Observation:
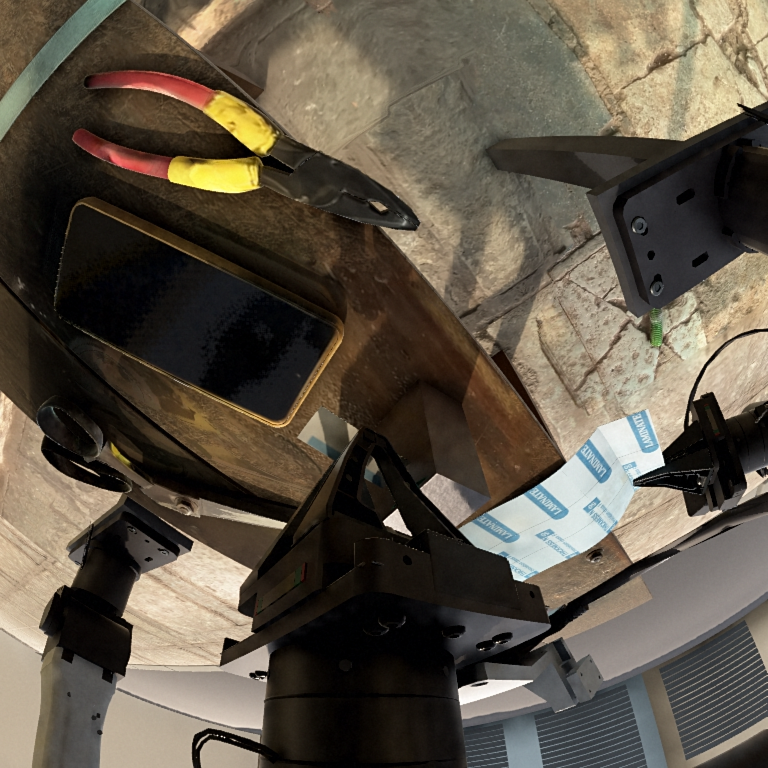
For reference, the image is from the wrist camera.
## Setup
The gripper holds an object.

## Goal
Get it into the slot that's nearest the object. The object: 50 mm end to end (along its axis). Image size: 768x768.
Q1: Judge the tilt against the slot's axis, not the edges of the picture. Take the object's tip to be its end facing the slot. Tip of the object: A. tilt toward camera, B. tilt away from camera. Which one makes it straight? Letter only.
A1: B

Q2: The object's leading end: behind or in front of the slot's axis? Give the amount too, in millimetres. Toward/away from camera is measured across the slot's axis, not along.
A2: behind, 15.4 mm

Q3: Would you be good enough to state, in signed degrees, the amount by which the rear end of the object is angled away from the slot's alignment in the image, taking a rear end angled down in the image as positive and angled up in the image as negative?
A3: -5.6°
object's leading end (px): [396, 475]
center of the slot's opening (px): [408, 491]
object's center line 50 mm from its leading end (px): [309, 421]
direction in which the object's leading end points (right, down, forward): [0.80, 0.55, 0.24]
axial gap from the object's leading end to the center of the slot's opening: 1.0 mm
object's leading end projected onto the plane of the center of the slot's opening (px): [398, 475]
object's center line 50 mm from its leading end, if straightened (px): [305, 431]
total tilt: 7.3°
